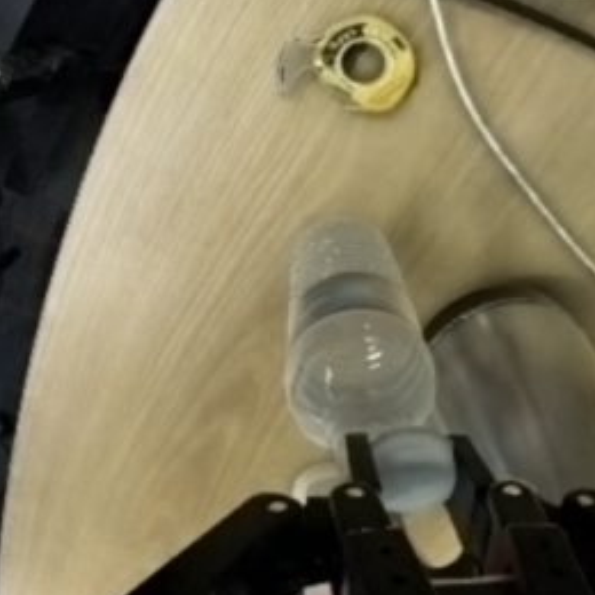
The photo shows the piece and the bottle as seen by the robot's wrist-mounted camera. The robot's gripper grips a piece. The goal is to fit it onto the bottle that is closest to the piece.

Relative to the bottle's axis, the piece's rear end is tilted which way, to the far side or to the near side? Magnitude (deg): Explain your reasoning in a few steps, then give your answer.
If it were straight, the piece would be seen about 44° from end-on
It's seen about 52° from end-on
Its rear end leans 52 - 44 = 8° to the far side, so its leading end points to the near side
=> 8° to the far side

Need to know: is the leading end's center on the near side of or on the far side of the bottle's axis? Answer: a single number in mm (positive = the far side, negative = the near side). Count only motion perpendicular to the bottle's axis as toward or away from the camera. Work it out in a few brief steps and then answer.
Leading end at (408, 457), bottle at (369, 450)
Gap along the axis ≈ 23.2 mm
Pushed straight on, it lands at (399, 411)
Its miss has a component of 33.9 px to the near side
Scale that way ≈ 2.14 px/mm
Offset = 33.9 / 2.14 = 15.8 mm
=> -15.8

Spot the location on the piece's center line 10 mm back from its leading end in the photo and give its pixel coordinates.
(412, 483)

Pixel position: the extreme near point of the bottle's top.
(364, 424)

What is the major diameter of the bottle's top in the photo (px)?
70

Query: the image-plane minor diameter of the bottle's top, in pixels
51

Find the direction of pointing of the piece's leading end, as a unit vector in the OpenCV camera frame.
[0.01, -0.74, 0.67]

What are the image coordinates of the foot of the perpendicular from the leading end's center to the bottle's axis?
(375, 497)

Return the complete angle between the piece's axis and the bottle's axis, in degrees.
9
